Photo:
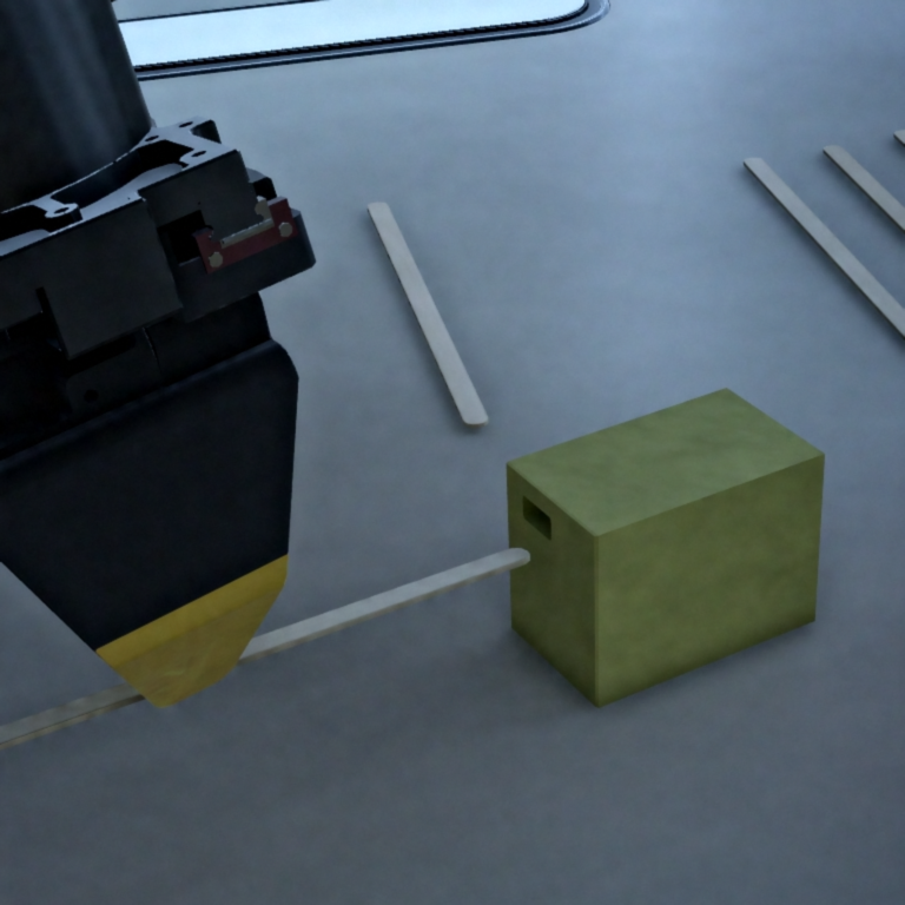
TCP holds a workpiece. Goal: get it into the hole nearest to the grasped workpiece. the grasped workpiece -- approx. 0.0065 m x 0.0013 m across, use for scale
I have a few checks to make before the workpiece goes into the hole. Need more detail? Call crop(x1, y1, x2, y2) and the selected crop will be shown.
crop(350, 430, 610, 690)
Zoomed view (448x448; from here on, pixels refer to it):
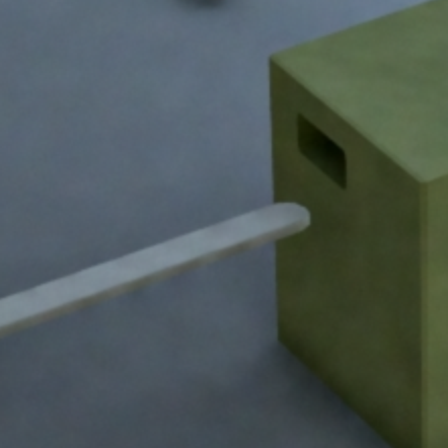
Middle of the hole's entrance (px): (321, 151)
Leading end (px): (304, 211)
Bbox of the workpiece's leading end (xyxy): [291, 198, 318, 224]
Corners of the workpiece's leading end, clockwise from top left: (291, 198), (316, 214), (318, 224), (293, 208)
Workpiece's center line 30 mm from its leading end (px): (72, 292)
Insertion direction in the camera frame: [0.87, -0.29, 0.41]
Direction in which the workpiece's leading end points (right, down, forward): [0.87, -0.28, 0.41]
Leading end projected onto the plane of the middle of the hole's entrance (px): (357, 192)
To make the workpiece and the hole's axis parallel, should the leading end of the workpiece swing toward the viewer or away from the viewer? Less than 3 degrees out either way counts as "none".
none
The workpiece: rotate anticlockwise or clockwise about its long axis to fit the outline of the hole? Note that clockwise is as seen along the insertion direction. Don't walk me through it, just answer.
Clockwise
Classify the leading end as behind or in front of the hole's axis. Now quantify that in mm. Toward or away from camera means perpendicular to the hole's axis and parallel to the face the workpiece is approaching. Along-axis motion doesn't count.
In front, 5.3 mm
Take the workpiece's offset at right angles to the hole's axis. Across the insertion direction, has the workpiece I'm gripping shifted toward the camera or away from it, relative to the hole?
It has shifted toward the camera.
